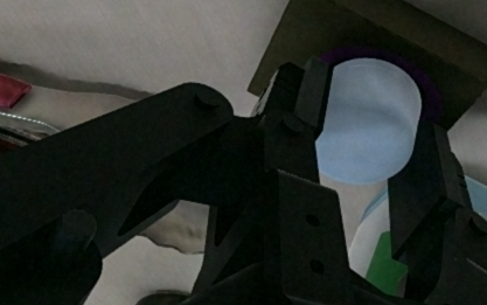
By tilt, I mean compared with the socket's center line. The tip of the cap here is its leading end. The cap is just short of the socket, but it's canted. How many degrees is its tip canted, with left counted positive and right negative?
+6°

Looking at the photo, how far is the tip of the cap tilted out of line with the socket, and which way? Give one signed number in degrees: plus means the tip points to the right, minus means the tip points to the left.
-6°

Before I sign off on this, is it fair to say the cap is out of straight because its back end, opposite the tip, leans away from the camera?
No

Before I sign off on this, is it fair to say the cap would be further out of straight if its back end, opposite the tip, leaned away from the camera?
No

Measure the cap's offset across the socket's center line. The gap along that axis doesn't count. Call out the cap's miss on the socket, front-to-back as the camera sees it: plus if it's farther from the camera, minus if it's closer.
-4.1 mm
